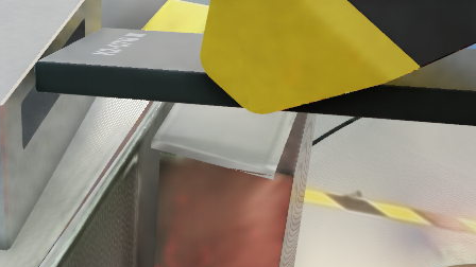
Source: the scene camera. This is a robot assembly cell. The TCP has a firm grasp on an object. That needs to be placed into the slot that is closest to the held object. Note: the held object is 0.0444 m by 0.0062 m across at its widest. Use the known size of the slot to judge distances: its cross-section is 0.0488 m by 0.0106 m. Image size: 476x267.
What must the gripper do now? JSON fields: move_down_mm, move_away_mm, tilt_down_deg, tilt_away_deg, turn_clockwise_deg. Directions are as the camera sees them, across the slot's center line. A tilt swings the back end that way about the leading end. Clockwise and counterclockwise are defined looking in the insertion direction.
{"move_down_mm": 4.9, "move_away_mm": 1.3, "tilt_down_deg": 2, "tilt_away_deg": 5, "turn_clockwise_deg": -12}
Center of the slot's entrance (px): [56, 77]
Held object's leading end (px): [71, 56]
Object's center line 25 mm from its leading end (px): [184, 64]
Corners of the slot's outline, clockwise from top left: [84, 16], [84, 58], [22, 151], [20, 103]
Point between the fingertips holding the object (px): [245, 67]
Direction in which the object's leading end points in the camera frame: [-0.96, -0.10, 0.24]
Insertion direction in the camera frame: [-0.98, -0.13, 0.16]
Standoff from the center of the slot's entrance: 0.31 cm
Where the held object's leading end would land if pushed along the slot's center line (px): [57, 55]
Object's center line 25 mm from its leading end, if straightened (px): [185, 69]
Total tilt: 5°
